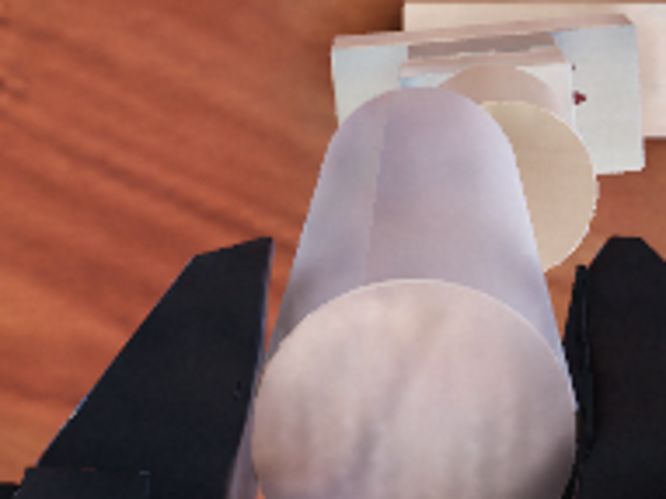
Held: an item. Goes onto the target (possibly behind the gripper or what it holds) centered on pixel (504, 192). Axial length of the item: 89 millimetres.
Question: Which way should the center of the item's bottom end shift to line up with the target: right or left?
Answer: right
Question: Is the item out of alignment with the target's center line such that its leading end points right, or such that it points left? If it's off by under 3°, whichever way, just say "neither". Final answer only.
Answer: neither
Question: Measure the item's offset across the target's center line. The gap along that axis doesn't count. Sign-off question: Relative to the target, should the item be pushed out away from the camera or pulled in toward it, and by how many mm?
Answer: Out away from the camera, 5 mm
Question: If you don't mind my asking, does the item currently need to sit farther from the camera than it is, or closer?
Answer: farther
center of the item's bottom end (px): (419, 180)
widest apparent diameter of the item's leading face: 195 px
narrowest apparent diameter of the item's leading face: 187 px
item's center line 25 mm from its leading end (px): (418, 228)
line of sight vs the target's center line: 16.8°
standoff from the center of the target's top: 4 mm
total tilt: 1.2°
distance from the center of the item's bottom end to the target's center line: 14 mm
